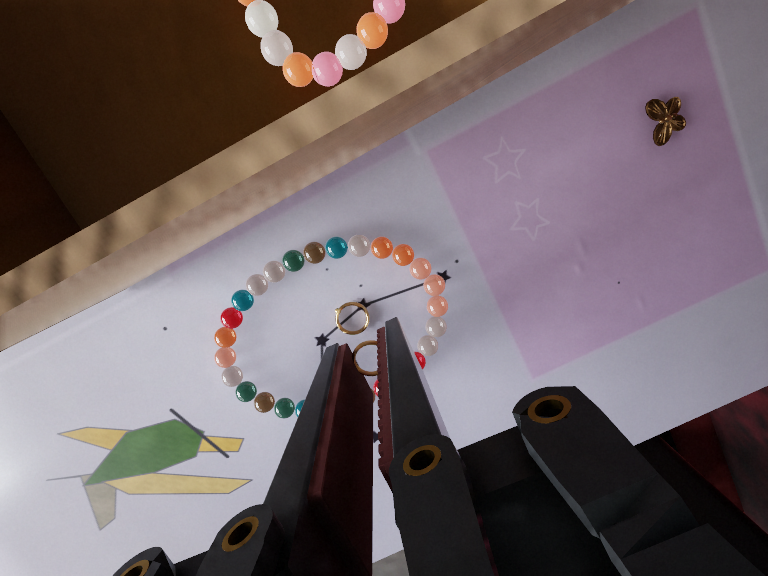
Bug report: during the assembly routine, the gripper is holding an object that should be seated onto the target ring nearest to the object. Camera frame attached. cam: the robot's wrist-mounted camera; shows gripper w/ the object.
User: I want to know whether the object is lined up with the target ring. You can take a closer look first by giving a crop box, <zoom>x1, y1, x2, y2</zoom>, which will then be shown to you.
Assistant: <zoom>290, 260, 430, 400</zoom>
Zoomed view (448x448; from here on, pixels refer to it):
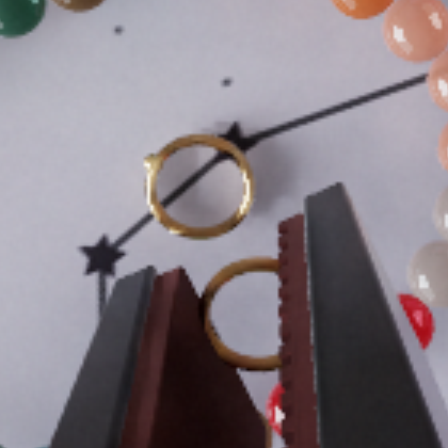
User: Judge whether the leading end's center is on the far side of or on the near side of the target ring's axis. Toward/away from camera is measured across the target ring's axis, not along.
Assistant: far side
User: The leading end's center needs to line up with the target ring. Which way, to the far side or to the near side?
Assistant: near side
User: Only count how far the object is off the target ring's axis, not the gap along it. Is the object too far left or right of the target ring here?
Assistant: right
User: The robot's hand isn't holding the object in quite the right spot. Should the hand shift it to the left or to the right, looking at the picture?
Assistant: It should shift it to the left.
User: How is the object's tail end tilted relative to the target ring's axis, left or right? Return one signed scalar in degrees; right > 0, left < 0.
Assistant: 1
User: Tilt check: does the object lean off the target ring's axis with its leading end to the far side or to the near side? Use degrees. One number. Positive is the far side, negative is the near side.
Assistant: -3
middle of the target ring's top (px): (196, 188)
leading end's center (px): (261, 307)
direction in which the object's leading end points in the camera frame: [-0.04, -0.30, 0.95]
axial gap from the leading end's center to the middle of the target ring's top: 1.74 cm
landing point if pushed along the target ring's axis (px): (262, 246)
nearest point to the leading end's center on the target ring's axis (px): (187, 242)
